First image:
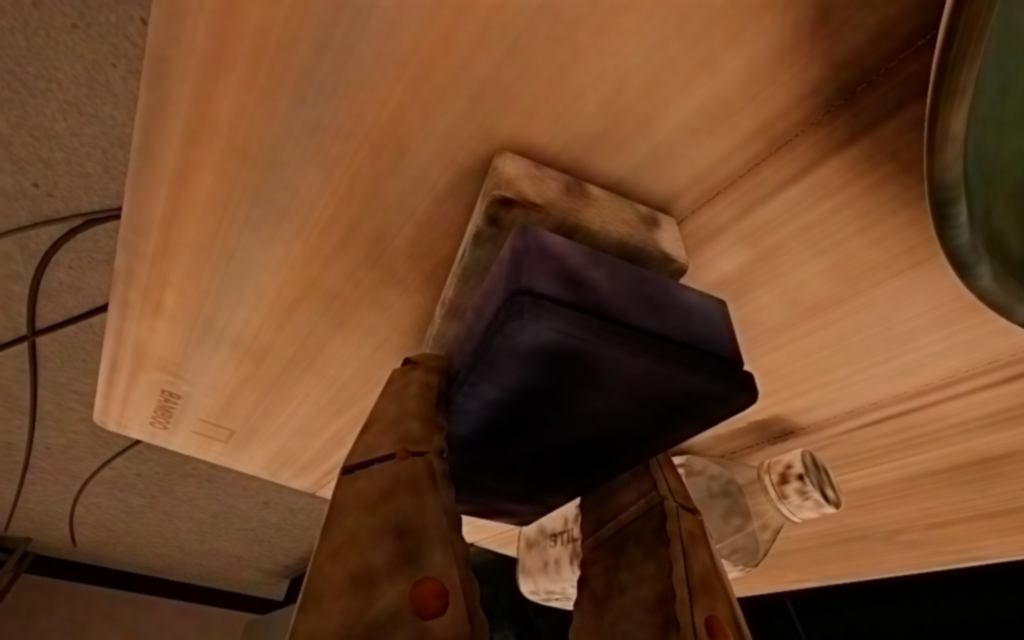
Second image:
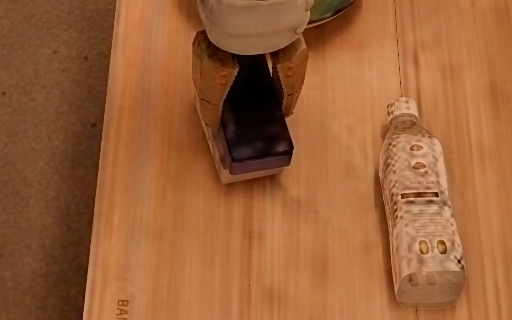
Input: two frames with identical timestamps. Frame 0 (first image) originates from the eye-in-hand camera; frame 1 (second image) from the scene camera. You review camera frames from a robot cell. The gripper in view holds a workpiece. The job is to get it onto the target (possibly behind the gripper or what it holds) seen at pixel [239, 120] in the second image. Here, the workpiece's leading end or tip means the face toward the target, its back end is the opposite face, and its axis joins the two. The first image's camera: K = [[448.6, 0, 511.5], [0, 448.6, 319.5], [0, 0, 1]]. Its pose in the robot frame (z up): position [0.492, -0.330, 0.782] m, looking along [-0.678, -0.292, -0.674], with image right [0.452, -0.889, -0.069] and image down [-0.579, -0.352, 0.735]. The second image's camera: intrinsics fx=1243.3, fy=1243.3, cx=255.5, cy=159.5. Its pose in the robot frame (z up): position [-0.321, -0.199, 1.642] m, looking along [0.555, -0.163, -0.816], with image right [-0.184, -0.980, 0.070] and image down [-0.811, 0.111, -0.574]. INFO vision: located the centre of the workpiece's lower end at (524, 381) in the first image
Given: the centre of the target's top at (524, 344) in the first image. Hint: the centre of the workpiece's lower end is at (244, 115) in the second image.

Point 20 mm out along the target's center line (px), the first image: (521, 391)

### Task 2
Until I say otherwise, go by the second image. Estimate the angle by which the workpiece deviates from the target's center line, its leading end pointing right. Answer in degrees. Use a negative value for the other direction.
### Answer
-1.8

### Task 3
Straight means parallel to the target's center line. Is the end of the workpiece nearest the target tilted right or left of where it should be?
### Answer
left

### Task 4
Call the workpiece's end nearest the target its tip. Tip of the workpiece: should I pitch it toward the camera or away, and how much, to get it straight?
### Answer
Toward, 3.1°

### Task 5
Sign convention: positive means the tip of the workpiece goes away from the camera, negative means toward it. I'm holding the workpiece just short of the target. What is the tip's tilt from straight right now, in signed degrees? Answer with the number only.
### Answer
3.1

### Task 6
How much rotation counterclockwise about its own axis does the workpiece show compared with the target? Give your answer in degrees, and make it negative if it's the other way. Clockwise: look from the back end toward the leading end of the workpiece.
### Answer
-1.8

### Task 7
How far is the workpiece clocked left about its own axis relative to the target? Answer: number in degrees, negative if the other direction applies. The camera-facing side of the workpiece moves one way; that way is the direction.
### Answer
1.8
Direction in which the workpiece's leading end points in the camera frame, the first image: [0.08, -0.78, 0.63]
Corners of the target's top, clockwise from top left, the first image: (490, 188), (697, 267), (543, 431), (407, 396)
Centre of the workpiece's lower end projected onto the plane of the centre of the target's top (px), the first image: (526, 352)

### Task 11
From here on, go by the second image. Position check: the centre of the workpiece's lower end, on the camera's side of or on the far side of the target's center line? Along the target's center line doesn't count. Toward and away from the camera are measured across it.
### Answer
Camera's side
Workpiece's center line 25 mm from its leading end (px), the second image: (246, 101)
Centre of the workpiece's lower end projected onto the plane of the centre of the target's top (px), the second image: (243, 123)
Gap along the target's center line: 12.6 mm

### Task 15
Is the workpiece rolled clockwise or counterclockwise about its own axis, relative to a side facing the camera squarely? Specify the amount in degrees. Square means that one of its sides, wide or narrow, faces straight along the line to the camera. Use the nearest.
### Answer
Counterclockwise, 21.7 deg
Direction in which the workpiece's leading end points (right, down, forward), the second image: [-0.10, 0.53, 0.85]
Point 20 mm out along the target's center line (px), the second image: (241, 108)
